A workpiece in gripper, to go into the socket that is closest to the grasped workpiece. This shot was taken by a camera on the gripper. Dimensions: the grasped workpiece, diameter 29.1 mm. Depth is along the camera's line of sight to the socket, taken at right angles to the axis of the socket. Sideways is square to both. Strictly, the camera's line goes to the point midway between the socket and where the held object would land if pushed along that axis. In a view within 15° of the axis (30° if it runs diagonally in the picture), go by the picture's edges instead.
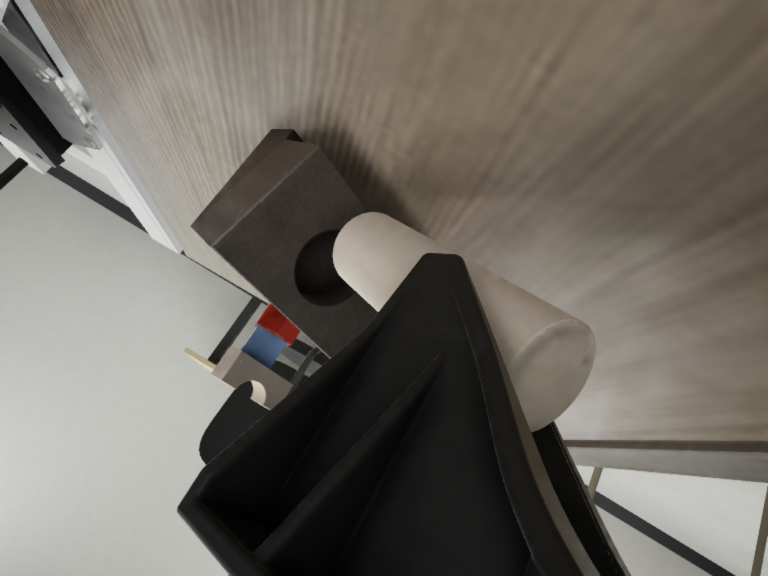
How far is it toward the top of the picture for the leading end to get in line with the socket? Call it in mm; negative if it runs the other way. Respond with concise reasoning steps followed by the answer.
Leading end at (368, 250), socket at (332, 268)
Gap along the axis ≈ 19.7 mm
Pushed straight in, it lands at (344, 238)
Its miss has a component of 32.9 px toward the top of the picture
Scale that way ≈ 2.45 px/mm
Offset = 32.9 / 2.45 = 13.4 mm
Answer: -13.4

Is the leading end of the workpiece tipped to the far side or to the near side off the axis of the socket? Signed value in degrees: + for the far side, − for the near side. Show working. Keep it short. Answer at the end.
If it were straight, the workpiece would be seen about 34° from end-on
It's seen about 33° from end-on
Its rear end leans 34 - 33 = 1° to the near side, so its leading end points to the far side
Answer: 1

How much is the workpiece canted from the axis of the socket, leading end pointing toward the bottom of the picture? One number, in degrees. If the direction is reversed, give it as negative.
-5

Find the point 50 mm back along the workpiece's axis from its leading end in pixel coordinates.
(446, 305)

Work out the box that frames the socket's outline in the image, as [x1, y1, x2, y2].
[294, 229, 366, 306]

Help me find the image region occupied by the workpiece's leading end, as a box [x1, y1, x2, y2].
[332, 211, 402, 286]

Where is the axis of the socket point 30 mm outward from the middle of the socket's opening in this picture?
(369, 292)
